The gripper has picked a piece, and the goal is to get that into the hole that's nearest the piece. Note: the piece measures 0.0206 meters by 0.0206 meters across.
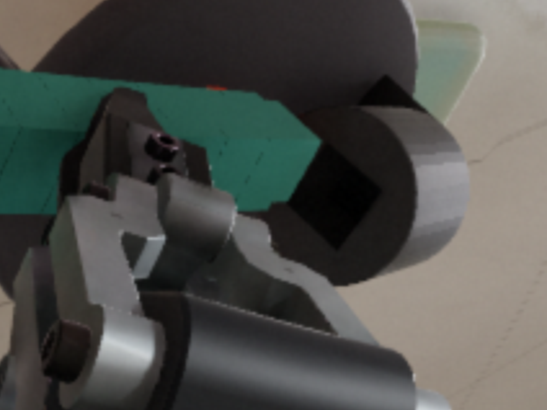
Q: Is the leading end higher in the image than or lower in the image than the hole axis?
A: higher
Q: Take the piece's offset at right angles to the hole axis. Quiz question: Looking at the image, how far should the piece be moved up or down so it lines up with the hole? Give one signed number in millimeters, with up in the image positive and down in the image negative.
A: -13 mm
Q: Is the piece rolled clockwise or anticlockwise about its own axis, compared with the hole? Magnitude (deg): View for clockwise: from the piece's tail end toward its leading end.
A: 3° anticlockwise
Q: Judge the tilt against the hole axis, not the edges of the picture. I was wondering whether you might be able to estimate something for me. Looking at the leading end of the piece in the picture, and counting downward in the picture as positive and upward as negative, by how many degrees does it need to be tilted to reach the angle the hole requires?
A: -2°
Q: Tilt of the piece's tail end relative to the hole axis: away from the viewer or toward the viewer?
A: away
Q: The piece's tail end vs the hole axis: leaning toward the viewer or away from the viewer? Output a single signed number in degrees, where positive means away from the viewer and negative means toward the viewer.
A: +11
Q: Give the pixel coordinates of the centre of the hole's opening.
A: (332, 196)
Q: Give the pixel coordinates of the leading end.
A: (282, 150)
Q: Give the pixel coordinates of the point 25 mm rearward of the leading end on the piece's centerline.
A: (210, 149)
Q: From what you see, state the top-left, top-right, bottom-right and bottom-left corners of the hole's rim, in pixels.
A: (327, 141), (382, 190), (337, 251), (284, 202)
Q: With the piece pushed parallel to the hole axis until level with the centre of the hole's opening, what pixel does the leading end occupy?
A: (331, 149)
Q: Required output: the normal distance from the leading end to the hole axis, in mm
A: 13
